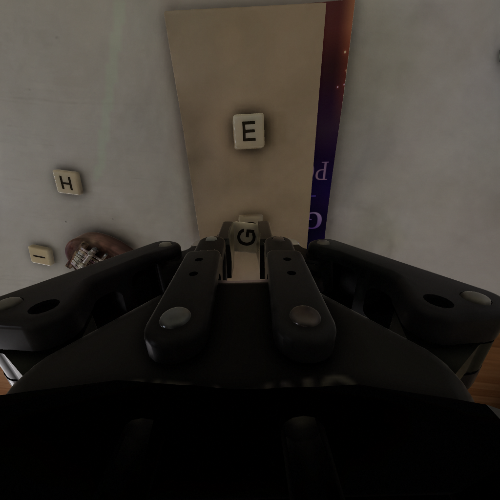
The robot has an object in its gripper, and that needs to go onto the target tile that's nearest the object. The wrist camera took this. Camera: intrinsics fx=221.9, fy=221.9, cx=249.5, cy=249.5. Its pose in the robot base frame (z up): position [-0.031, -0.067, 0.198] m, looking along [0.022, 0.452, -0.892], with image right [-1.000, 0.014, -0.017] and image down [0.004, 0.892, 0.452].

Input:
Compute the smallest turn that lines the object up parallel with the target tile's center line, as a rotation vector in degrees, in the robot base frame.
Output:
[-19, 1, 0]
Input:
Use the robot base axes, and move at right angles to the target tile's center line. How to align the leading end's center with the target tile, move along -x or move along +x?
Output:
-x
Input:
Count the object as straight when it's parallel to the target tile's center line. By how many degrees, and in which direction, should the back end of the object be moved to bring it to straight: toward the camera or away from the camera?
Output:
18.8°, away from the camera
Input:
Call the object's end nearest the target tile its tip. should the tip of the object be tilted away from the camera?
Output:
no
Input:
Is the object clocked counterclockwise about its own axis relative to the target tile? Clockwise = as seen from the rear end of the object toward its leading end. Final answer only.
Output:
no
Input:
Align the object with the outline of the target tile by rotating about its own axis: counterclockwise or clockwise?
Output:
counterclockwise
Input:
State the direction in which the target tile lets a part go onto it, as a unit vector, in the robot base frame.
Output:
[0.00, 0.00, -1.00]
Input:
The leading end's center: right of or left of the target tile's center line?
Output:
left
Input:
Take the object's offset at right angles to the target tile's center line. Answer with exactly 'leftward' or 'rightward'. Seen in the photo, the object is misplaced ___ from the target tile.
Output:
leftward
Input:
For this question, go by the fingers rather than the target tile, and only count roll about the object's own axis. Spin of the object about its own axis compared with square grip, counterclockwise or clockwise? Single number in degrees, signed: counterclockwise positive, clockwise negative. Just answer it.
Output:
-7.6
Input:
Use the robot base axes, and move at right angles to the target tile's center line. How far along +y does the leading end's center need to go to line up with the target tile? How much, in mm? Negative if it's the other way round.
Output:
4.7
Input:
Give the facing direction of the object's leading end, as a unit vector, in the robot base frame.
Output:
[0.02, 0.32, -0.95]
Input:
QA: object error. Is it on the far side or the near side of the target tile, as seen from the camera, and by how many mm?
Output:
Near side, 4.6 mm
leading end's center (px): [246, 237]
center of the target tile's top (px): [251, 227]
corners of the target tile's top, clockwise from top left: [238, 216], [263, 215], [263, 238], [239, 239]
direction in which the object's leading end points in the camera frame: [0.00, -0.14, 0.99]
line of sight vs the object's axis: 4.9°
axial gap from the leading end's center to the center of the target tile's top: 29.8 mm
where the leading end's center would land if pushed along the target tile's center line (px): [247, 222]
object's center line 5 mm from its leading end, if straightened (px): [246, 240]
